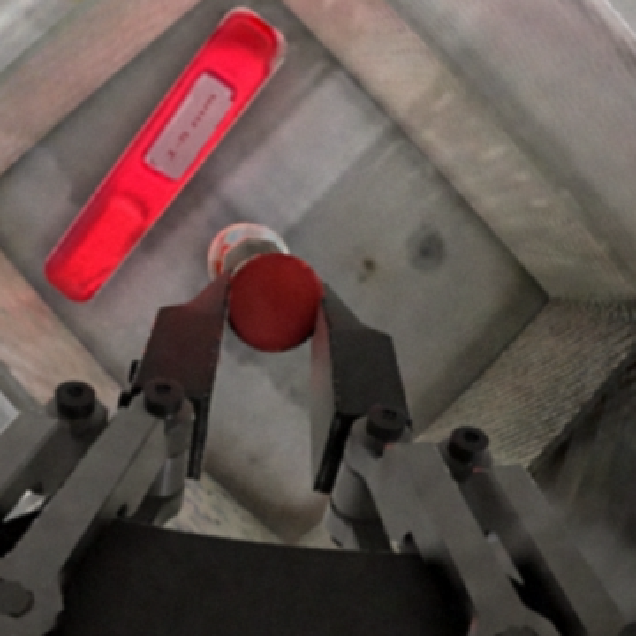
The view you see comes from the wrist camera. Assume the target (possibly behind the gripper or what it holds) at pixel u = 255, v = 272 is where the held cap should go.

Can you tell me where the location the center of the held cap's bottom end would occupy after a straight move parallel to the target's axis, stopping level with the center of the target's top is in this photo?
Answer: (267, 295)
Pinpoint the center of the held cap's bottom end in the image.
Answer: (270, 299)
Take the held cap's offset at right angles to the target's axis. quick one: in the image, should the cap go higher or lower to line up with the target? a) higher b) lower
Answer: a
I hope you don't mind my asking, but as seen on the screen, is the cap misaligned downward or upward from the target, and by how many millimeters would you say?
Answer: Downward, 6.1 mm
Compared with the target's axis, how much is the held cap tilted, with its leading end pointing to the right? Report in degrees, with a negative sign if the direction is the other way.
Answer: 1
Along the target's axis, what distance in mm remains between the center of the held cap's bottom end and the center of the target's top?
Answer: Hard to tell from nearly end-on: roughly 3 to 21 mm. A side view would settle it.
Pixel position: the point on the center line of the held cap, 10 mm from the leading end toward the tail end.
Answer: (274, 303)
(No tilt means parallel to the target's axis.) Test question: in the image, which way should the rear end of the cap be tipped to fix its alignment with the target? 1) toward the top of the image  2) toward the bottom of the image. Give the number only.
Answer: 2
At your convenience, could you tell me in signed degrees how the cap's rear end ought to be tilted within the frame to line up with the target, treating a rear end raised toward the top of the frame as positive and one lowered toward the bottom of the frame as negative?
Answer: -4°
